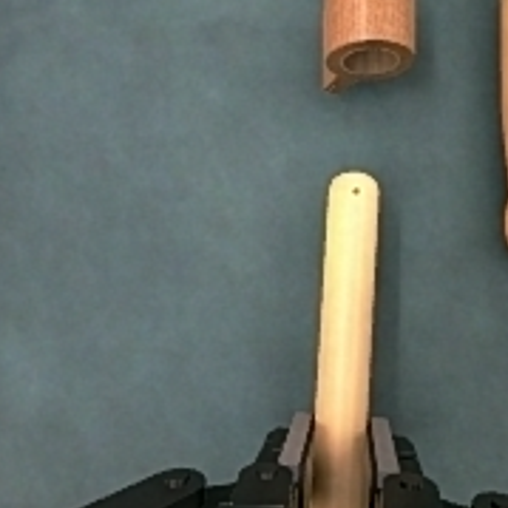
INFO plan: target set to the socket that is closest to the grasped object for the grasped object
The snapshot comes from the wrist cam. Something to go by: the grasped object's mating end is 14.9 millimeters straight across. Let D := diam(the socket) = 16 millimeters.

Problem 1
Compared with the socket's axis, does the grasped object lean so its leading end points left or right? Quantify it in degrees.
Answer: 3.3 degrees right
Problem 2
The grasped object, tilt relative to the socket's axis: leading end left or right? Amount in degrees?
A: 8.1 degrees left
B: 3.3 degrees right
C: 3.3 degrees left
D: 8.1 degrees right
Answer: B
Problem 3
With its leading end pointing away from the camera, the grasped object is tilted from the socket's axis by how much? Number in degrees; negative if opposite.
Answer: 5.9
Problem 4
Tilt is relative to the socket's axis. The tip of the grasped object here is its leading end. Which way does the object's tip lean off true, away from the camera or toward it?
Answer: Away
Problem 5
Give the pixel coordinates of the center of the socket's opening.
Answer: (369,61)
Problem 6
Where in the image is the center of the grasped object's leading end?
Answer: (354,174)
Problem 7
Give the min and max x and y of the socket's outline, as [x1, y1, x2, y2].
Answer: [342, 48, 396, 73]
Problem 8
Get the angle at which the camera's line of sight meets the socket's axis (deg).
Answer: 65.5
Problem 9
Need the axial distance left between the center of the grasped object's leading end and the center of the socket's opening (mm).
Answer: 32.9
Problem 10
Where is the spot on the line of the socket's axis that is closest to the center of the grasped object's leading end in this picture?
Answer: (370,173)
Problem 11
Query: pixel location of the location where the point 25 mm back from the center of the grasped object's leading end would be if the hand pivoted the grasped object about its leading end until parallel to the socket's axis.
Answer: (355,257)
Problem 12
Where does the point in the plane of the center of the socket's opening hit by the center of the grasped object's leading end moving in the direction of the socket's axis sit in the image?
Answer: (354,65)
